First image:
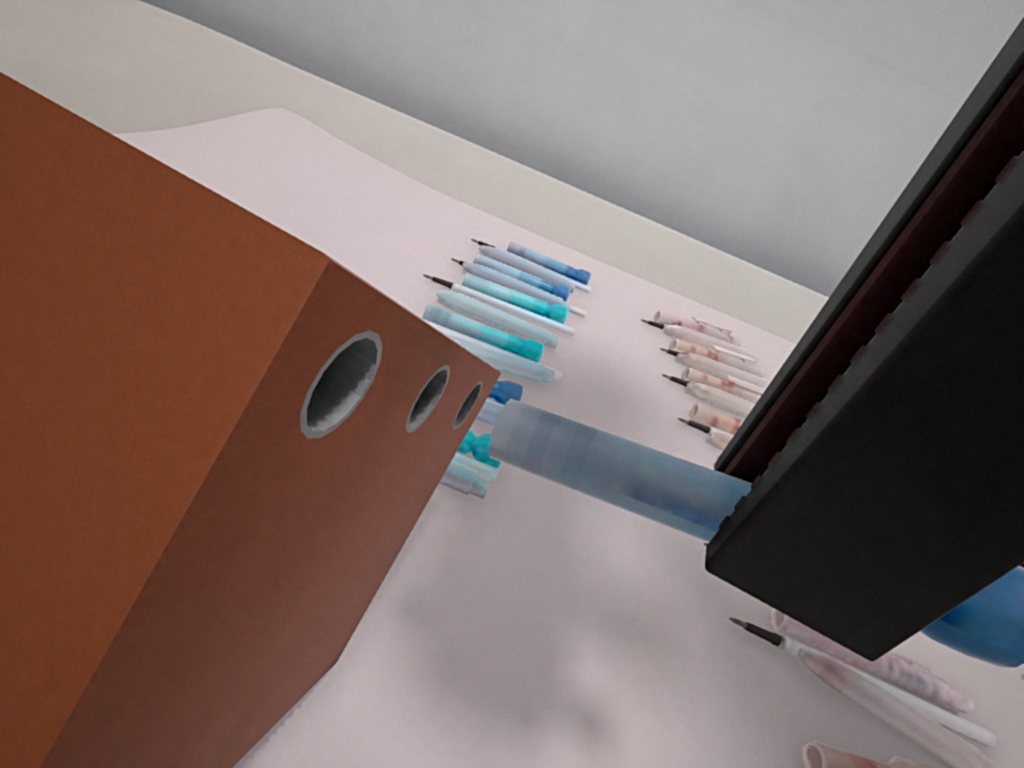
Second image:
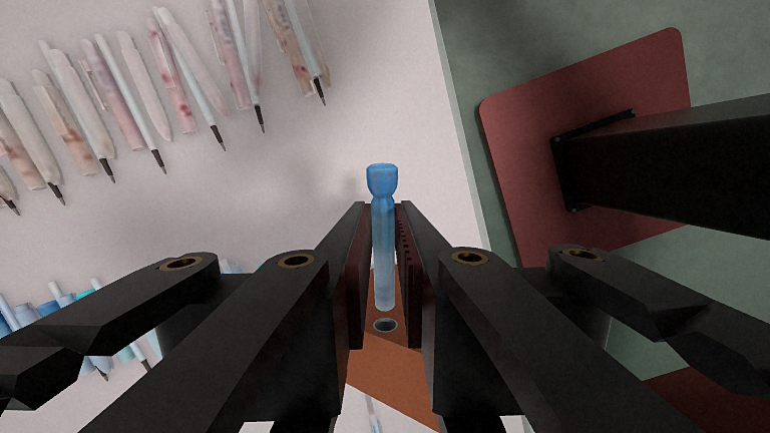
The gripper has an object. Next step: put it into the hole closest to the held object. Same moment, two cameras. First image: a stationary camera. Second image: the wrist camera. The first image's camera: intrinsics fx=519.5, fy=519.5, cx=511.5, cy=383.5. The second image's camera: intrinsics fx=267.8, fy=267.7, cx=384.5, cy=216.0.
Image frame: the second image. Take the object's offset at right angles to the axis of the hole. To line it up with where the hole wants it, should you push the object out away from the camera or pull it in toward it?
Push out

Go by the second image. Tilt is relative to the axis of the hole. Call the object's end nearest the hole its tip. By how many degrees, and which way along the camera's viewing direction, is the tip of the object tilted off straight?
12° away from the camera

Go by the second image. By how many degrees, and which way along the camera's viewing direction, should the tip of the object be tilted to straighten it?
12° toward the camera
